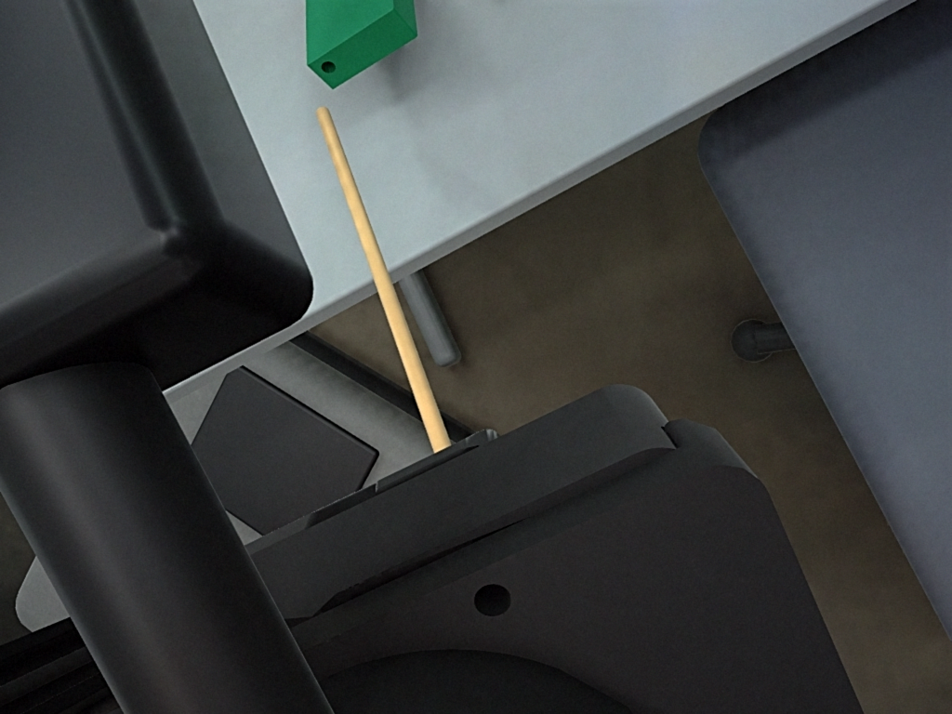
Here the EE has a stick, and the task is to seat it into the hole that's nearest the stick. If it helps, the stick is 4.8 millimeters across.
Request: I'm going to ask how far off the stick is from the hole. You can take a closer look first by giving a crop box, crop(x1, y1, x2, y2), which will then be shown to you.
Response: crop(210, 0, 410, 200)
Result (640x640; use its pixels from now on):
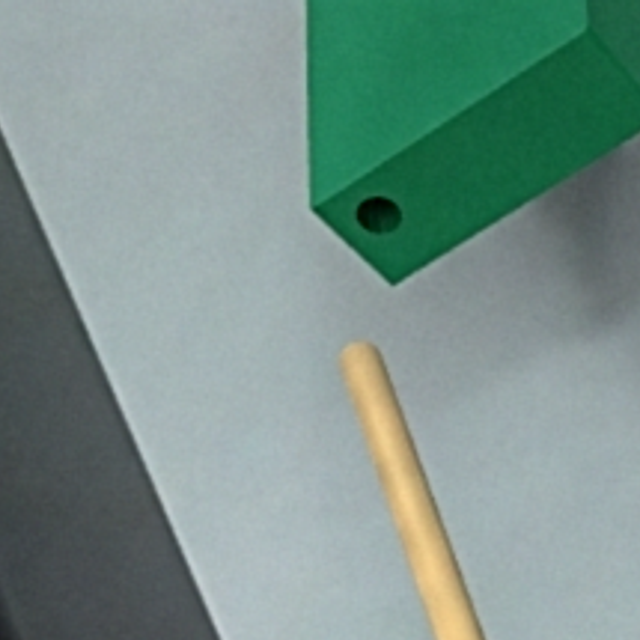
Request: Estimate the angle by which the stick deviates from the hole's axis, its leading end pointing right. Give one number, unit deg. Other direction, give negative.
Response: -11.4
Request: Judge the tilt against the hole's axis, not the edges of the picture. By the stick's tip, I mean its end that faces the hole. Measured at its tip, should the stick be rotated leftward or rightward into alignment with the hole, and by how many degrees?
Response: Rightward, 11.4°
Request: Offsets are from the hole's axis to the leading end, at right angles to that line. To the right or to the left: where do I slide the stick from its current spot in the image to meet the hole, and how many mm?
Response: To the right, 2.7 mm
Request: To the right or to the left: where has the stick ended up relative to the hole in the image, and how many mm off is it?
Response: To the left, 2.7 mm
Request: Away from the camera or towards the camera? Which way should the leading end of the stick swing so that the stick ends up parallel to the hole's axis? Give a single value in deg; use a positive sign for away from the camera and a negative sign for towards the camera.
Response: -7.5
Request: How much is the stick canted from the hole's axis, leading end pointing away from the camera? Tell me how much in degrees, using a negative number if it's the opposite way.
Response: 7.5
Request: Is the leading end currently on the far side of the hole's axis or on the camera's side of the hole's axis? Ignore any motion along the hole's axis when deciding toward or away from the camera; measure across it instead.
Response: Camera's side
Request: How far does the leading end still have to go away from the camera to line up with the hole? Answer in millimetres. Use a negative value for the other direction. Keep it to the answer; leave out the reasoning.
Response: 8.0
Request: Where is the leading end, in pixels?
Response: (359, 357)
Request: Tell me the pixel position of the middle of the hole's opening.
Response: (379, 215)
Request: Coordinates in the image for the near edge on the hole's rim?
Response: (378, 196)
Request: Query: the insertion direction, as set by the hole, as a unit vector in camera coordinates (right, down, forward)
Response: [-0.12, -0.88, 0.47]
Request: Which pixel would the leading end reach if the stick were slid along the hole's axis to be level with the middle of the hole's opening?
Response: (353, 159)
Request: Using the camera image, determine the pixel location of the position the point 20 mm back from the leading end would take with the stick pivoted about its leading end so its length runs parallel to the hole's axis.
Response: (363, 492)
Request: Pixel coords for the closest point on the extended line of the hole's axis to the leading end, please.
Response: (386, 411)
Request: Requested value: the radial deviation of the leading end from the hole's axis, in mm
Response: 8.4
